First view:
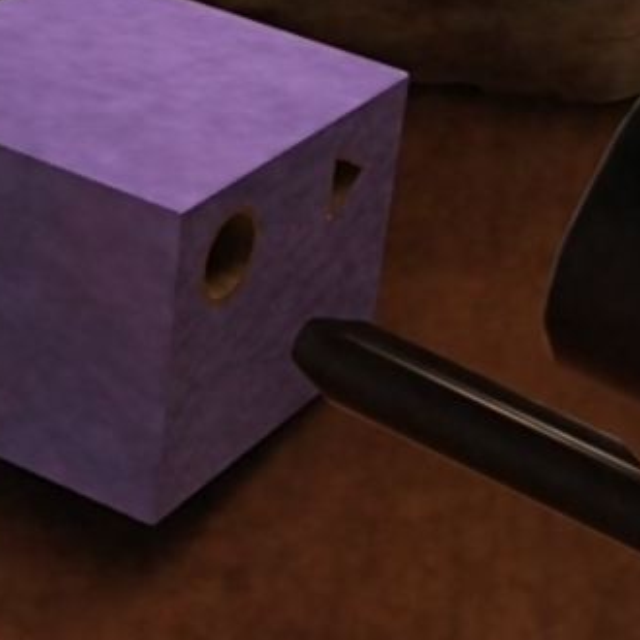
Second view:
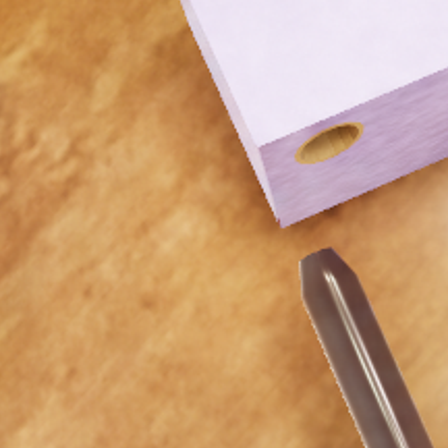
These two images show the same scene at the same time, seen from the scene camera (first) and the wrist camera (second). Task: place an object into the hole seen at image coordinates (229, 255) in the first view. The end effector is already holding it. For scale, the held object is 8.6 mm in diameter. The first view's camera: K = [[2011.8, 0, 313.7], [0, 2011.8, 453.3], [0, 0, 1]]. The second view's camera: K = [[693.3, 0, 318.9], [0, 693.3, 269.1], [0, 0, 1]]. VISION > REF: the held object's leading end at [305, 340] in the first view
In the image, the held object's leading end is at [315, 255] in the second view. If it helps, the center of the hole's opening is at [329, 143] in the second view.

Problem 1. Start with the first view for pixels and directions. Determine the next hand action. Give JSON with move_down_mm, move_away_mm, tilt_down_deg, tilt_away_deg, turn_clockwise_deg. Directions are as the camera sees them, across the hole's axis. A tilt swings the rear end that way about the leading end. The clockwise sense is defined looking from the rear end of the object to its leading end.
{"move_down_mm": -5.3, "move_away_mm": 7.0, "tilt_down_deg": -4, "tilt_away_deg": -2, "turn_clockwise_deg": 0}
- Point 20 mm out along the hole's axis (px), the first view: [395, 319]
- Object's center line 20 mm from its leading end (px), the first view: [480, 425]
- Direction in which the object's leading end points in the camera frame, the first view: [-0.84, -0.42, 0.34]
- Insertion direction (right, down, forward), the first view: [-0.86, -0.36, 0.37]
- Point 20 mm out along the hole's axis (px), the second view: [387, 263]
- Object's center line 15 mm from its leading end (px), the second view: [357, 351]
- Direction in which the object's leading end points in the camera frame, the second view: [-0.40, -0.90, 0.16]
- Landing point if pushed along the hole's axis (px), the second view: [275, 168]
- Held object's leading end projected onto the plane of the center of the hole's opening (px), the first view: [183, 292]
